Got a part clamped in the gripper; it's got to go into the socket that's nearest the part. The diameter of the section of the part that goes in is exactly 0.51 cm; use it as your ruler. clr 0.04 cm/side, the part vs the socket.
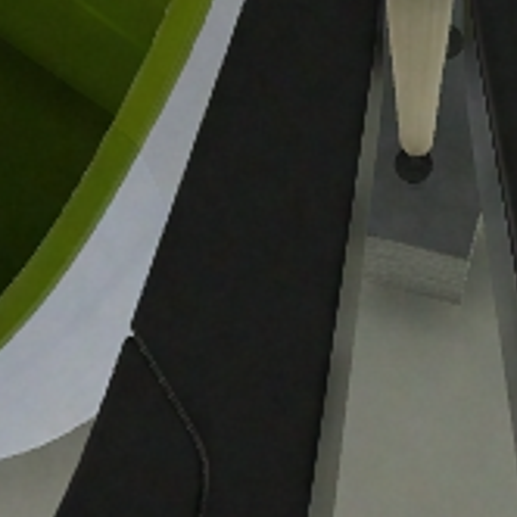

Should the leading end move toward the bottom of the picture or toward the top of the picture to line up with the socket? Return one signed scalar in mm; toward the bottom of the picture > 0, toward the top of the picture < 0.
2.8
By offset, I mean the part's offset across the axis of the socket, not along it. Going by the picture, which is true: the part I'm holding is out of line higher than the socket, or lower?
higher
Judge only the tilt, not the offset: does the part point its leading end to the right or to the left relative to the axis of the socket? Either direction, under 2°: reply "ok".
ok
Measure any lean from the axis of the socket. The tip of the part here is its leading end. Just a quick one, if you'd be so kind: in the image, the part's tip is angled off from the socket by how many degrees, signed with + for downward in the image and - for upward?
-7°
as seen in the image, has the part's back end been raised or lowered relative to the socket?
it's been lowered.
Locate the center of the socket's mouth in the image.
(413, 164)
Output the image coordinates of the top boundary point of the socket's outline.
(413, 145)
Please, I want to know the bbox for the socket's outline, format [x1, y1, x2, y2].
[394, 145, 432, 183]
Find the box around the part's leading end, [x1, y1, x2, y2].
[400, 123, 432, 156]
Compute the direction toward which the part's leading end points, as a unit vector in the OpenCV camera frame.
[0.01, 0.24, 0.97]
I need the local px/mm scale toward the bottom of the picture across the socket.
6.4
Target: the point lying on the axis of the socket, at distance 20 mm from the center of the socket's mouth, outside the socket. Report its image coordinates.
(414, 134)
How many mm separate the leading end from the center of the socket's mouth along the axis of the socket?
Can't tell exactly when looking along the axis: about 0 to 29 mm. A look from the side would help.
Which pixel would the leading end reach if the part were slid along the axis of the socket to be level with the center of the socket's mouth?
(416, 146)
